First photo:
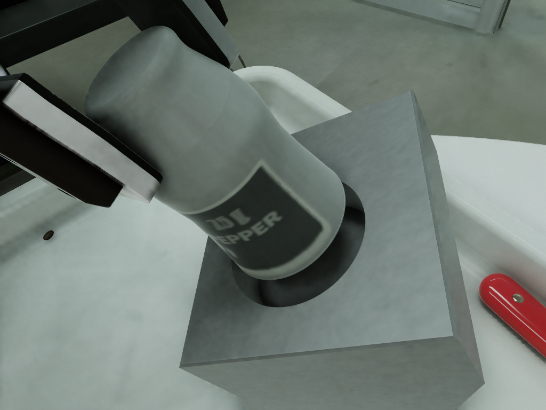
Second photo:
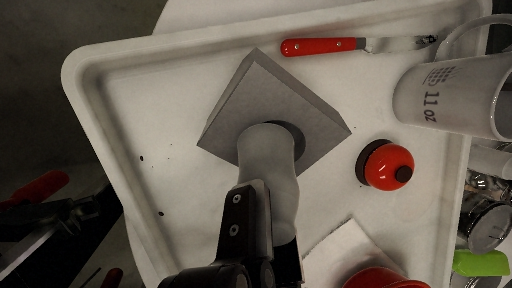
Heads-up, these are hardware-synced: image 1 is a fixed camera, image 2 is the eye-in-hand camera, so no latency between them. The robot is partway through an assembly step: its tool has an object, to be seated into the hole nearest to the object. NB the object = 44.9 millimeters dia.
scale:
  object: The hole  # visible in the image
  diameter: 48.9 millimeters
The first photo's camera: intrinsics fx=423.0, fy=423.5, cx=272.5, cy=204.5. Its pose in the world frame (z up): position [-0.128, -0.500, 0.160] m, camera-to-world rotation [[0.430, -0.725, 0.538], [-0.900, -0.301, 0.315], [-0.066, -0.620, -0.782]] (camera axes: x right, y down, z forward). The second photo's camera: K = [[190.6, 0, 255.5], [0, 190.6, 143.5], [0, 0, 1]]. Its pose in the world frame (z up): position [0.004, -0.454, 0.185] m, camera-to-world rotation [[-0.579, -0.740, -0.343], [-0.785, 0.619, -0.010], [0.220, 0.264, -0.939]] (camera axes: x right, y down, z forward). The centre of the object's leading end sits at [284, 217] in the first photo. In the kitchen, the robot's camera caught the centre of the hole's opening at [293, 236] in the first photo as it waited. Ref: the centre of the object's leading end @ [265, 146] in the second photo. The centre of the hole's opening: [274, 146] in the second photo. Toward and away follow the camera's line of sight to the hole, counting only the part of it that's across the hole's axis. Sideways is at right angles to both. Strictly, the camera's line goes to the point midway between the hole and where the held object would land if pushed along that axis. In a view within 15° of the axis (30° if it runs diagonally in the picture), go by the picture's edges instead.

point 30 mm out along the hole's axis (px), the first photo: [243, 181]
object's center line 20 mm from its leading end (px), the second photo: [266, 165]
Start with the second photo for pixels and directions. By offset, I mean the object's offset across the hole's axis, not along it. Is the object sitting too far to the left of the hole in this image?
Yes
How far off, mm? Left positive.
7.3 mm
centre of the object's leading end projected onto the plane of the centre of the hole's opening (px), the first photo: [287, 220]
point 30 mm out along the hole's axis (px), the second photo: [276, 174]
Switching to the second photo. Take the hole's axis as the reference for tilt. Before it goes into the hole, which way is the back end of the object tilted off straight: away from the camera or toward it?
The back end is tilted 4° away from the camera.
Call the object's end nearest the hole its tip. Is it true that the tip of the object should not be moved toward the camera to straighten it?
Yes
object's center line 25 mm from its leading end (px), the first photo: [240, 176]
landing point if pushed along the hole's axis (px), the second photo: [265, 144]
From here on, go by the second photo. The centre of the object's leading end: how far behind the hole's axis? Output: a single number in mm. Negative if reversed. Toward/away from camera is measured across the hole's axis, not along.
-2.3
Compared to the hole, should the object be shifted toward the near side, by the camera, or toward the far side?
Toward the far side, 2.3 mm.
